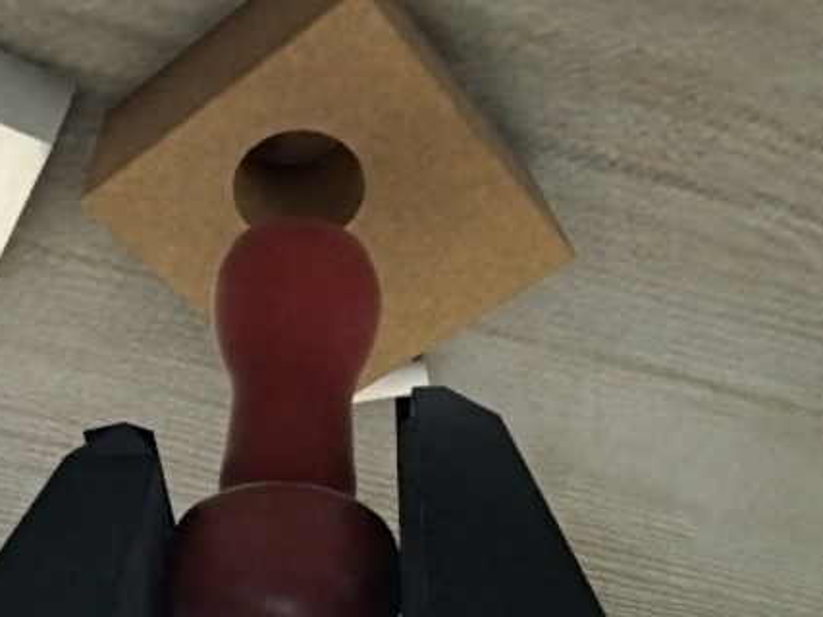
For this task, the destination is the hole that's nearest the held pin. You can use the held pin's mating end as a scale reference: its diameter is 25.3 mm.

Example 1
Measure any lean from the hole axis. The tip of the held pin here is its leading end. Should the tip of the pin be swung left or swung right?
It should be swung left.
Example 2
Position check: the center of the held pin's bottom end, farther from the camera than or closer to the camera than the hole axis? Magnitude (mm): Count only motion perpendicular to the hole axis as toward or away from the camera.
closer, 9.4 mm
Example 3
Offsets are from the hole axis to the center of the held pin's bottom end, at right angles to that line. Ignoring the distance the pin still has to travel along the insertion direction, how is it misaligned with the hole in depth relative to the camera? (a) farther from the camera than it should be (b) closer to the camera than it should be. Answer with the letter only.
b
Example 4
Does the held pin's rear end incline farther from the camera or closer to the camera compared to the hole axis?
farther
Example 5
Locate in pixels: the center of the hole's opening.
[299, 189]
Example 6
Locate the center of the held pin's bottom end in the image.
[298, 266]
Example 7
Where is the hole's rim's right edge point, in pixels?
[365, 182]
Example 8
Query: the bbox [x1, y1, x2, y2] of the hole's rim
[232, 129, 365, 244]
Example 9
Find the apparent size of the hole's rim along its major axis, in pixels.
133 px
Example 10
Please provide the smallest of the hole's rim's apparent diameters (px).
113 px
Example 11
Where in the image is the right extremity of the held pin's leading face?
[374, 265]
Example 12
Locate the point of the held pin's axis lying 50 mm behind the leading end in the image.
[281, 604]
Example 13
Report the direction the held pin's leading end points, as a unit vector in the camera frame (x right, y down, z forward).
[0.04, -0.67, 0.75]
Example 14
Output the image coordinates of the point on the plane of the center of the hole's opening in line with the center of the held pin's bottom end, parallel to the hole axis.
[288, 147]
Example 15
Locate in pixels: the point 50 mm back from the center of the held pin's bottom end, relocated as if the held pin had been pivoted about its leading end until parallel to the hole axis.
[322, 549]
